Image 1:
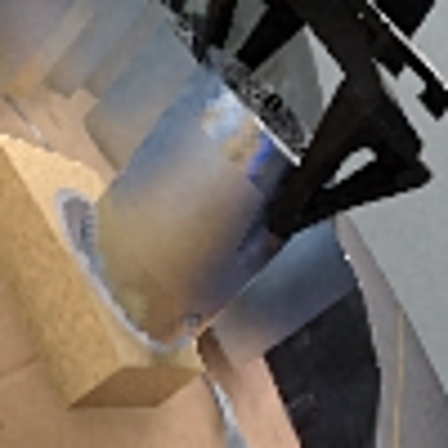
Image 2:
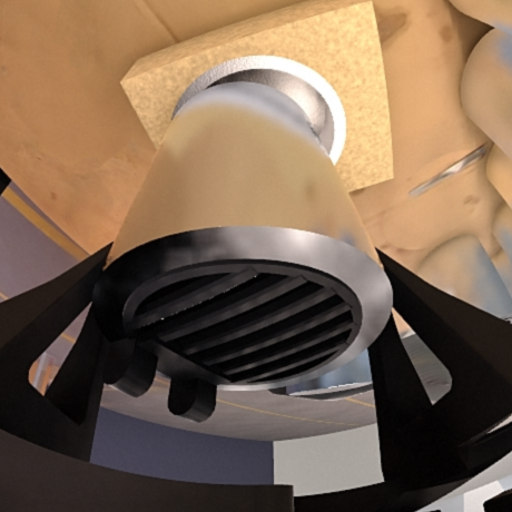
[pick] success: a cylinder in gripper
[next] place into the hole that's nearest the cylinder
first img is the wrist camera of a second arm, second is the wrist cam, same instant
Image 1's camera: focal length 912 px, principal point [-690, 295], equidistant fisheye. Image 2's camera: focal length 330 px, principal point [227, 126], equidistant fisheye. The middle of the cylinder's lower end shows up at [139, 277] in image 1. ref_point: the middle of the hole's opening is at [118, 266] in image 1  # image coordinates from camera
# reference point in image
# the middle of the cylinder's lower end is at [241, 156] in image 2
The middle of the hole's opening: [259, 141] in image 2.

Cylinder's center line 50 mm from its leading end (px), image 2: [241, 213]
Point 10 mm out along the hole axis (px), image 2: [260, 151]
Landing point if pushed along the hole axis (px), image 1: [129, 286]
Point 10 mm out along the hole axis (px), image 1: [131, 254]
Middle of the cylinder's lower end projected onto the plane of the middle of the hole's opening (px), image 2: [240, 149]
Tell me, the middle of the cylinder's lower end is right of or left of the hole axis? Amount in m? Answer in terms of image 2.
Left, 0.0103 m
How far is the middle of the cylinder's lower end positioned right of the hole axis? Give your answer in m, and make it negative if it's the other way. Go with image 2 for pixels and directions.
-0.0103
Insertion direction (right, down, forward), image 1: [-0.23, 0.57, 0.79]
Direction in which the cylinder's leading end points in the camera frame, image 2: [0.03, -0.38, 0.92]
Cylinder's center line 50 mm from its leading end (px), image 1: [201, 206]
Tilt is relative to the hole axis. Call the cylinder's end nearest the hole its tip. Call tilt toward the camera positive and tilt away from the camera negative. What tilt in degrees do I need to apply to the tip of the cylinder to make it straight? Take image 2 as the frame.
+9°
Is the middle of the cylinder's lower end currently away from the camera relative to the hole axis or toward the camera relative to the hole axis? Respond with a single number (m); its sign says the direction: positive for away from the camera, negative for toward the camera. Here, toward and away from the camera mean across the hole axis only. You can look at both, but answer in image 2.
0.0046
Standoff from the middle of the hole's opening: 0.0072 m
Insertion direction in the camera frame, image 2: [0.03, -0.52, 0.86]
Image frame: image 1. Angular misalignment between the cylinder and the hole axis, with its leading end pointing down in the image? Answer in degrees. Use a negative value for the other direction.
5
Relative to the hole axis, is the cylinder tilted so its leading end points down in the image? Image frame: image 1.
Yes
